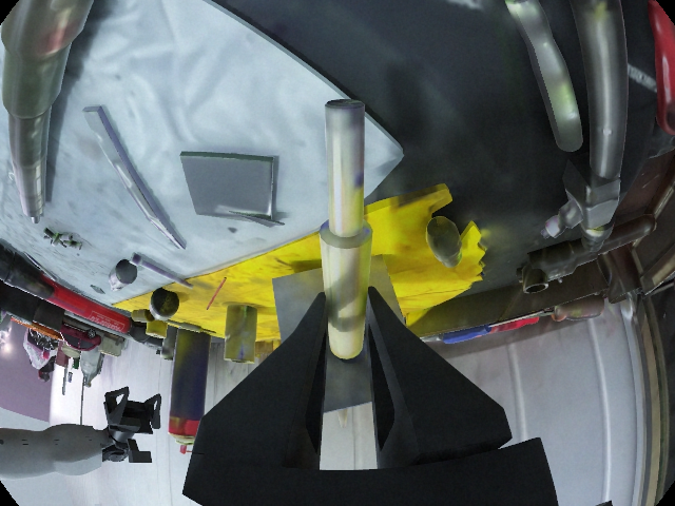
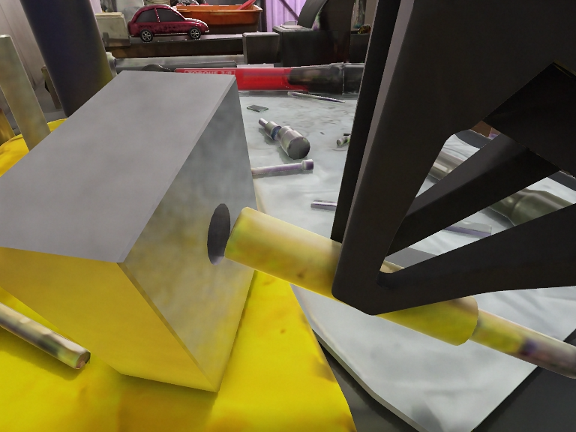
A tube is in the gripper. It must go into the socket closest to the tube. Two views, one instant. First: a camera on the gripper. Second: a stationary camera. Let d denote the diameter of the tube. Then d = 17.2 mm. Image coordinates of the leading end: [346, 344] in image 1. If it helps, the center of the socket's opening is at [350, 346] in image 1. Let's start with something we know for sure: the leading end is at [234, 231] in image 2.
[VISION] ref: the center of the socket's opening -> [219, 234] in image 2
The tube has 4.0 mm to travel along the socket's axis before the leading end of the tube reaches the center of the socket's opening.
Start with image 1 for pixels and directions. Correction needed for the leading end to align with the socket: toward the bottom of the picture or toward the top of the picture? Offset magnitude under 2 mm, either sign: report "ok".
ok

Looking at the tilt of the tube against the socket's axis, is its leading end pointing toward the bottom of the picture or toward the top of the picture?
Down

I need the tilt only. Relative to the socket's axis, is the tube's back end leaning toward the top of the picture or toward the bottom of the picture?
Up

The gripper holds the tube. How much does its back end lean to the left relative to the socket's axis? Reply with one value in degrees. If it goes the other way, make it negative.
-1
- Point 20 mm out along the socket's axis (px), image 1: [350, 339]
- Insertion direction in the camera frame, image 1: [0.04, 0.48, 0.88]
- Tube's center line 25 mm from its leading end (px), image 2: [308, 260]
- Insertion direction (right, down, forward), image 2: [-0.98, -0.10, 0.15]
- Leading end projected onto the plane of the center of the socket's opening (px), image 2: [222, 230]
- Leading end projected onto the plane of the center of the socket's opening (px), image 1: [346, 346]
